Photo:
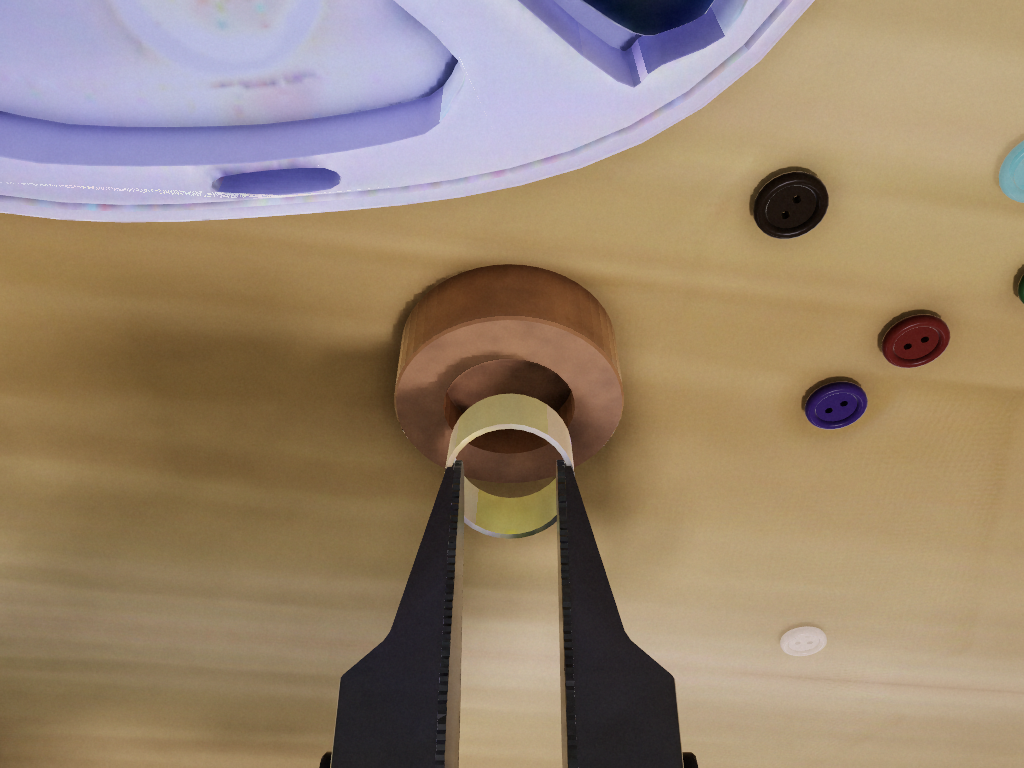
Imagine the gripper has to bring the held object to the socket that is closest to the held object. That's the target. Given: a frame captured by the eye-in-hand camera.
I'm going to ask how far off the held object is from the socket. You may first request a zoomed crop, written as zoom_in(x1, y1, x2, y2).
zoom_in(340, 330, 610, 600)
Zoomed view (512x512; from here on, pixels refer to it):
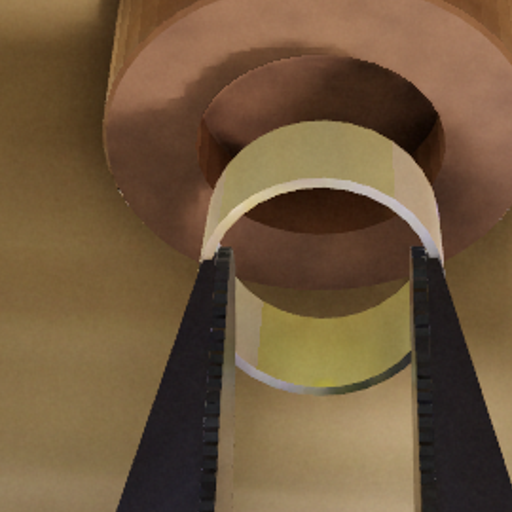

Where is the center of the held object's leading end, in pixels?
(323, 226)

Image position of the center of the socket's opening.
(320, 149)

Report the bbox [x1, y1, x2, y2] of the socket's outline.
[196, 55, 445, 234]

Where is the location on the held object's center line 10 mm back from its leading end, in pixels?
(321, 284)

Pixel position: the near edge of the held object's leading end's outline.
(323, 120)

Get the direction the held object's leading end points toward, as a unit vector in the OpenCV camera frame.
[0.01, -0.39, 0.92]

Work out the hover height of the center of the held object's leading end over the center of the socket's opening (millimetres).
10 mm

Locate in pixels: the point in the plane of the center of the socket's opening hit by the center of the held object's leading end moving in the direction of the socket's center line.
(322, 145)

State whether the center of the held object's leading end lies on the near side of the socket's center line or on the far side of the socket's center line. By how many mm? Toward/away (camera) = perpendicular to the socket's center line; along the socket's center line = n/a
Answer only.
0 mm

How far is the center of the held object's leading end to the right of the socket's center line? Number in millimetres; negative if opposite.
0

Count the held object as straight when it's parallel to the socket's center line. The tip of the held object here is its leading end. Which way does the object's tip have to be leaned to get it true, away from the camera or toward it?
Toward

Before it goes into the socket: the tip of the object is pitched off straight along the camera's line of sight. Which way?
Away from the lens

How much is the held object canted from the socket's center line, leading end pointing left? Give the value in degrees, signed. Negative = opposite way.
-1

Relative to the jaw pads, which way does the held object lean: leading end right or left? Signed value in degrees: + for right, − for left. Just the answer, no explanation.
0
